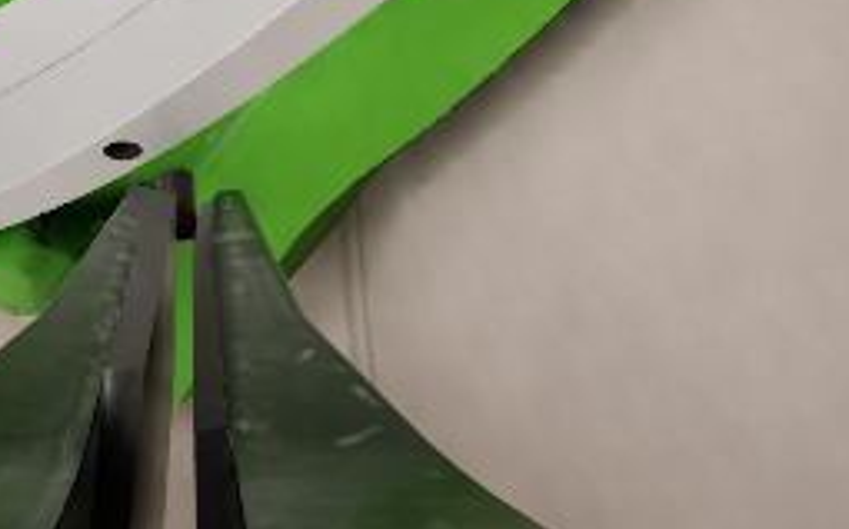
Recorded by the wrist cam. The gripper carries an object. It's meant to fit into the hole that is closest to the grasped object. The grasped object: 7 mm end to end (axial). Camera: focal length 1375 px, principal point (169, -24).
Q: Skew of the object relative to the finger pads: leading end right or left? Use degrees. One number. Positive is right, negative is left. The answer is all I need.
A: -2.9
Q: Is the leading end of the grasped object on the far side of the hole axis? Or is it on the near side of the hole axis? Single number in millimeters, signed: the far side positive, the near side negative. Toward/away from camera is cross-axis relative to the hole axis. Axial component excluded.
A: +3.2
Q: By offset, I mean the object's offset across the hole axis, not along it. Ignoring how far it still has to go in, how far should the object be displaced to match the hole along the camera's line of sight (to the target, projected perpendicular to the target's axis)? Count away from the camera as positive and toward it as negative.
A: -3.2 mm
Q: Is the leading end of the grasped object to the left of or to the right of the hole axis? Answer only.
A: Right
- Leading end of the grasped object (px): (176, 178)
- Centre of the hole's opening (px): (122, 150)
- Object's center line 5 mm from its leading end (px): (177, 216)
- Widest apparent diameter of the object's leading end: 37 px
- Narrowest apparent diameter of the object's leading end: 20 px
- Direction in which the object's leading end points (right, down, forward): [-0.02, -0.75, 0.67]
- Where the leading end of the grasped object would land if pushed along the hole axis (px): (176, 164)
